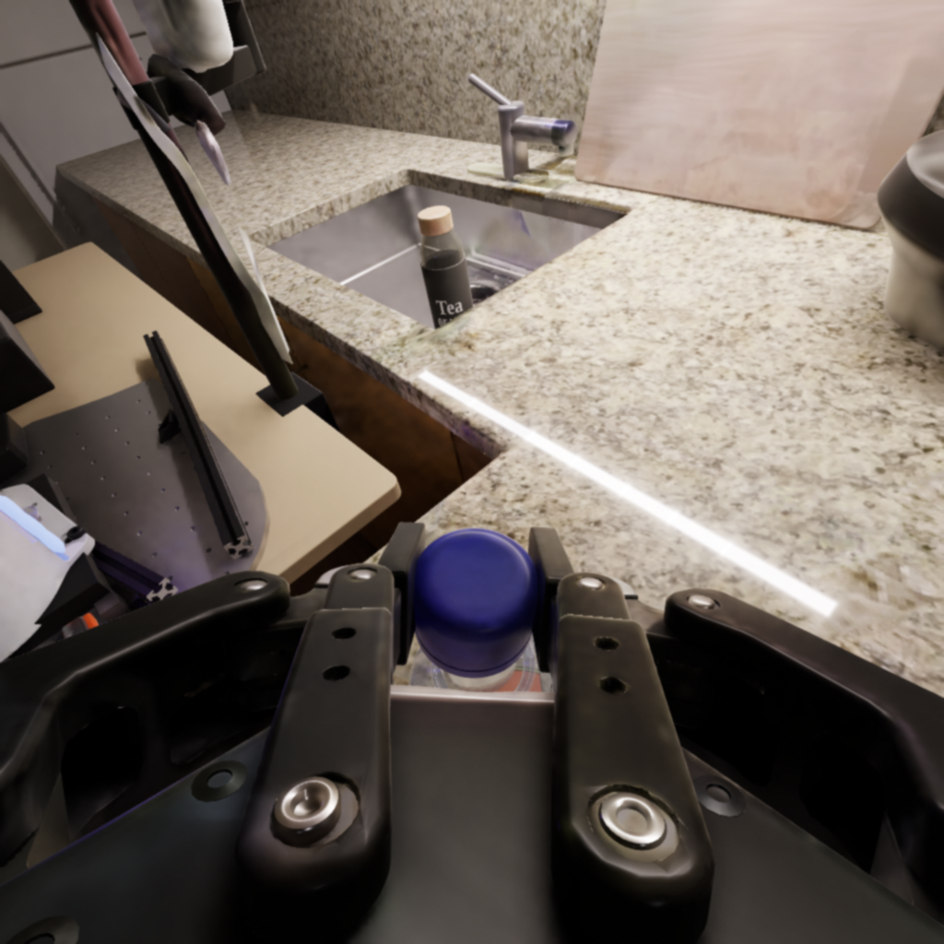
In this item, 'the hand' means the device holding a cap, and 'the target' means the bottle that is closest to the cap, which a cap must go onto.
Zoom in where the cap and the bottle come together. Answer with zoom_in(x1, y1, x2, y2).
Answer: zoom_in(340, 520, 560, 740)
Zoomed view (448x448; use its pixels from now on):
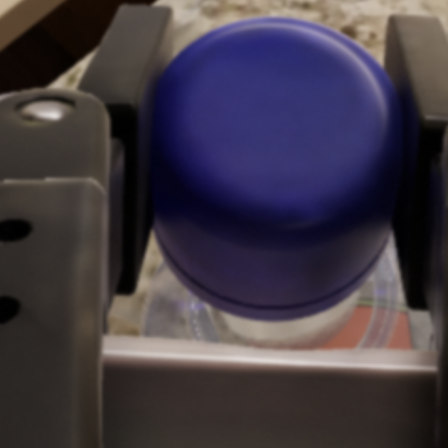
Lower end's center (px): [271, 202]
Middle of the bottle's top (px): [273, 235]
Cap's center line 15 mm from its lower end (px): [274, 142]
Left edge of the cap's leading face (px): [153, 232]
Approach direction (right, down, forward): [0.15, 0.68, 0.71]
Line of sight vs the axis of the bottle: 27°
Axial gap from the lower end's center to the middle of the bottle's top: 13.8 mm
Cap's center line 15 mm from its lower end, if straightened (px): [253, 141]
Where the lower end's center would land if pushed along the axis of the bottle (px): [286, 249]

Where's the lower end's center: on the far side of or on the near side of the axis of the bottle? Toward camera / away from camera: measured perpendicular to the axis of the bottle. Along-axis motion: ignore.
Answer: Near side

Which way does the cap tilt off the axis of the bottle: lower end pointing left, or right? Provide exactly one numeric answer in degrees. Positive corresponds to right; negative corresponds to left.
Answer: -9

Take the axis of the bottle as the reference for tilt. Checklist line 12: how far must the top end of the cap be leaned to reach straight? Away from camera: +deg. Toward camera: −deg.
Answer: 3°
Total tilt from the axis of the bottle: 10°
